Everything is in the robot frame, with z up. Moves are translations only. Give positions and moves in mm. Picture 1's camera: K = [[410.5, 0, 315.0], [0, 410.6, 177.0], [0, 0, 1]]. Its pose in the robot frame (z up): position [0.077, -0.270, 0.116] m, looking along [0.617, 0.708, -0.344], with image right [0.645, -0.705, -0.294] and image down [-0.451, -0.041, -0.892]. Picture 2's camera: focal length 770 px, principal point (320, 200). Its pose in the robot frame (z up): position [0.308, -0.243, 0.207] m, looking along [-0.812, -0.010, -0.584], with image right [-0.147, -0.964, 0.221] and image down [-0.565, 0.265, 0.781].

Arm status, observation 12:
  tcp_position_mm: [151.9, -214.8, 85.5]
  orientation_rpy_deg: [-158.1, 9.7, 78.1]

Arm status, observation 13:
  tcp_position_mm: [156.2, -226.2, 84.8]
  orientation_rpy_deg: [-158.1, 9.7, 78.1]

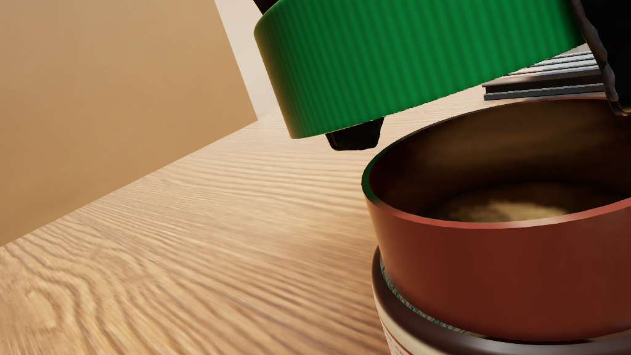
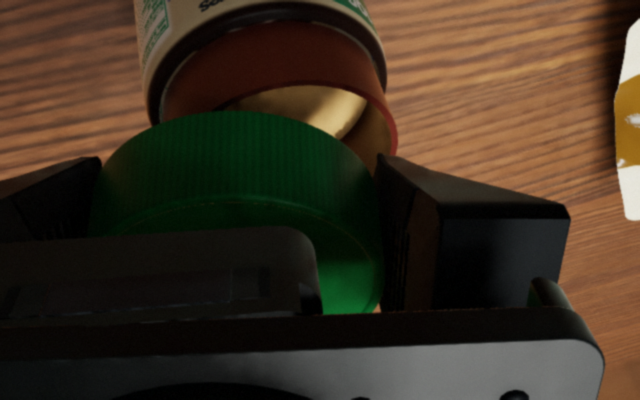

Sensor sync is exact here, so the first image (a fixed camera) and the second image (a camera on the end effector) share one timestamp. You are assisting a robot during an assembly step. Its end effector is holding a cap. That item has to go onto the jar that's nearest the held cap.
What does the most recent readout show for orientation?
[-158.1, 9.7, 78.1]
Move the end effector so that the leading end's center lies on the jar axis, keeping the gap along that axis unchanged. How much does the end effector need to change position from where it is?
[-4.2, -14.5, 0.0]
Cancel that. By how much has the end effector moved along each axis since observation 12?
[4.3, -11.4, -0.7]
